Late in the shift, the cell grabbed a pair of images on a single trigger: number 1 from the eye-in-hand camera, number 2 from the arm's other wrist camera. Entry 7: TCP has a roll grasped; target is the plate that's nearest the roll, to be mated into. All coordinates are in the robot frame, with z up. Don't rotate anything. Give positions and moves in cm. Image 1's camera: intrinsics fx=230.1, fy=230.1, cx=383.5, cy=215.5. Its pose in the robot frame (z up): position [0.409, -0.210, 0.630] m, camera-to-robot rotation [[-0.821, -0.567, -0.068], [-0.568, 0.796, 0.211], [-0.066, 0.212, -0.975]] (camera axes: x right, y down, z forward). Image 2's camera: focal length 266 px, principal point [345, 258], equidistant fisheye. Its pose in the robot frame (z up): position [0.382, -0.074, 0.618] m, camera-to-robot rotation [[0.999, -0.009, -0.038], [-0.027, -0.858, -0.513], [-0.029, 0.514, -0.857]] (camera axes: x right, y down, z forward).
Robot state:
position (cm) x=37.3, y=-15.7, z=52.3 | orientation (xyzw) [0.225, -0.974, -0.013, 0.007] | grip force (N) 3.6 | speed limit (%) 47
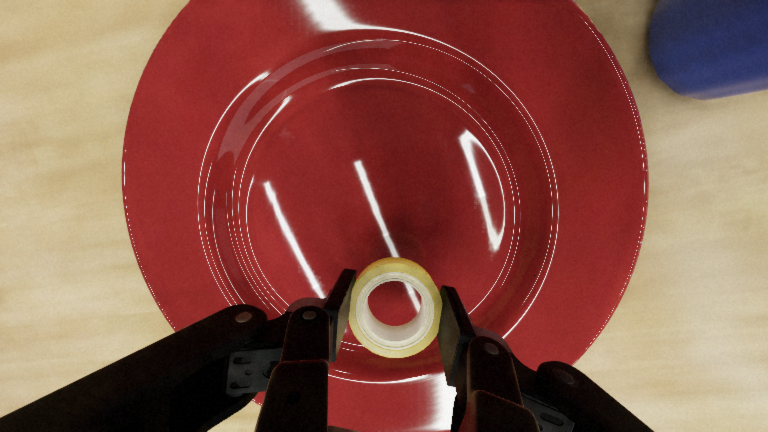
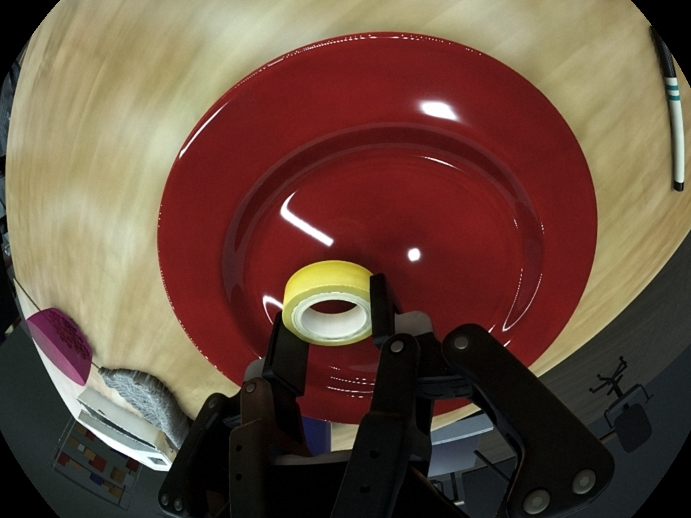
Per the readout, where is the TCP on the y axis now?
-15.7
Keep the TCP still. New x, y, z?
x=37.3, y=-15.7, z=52.3
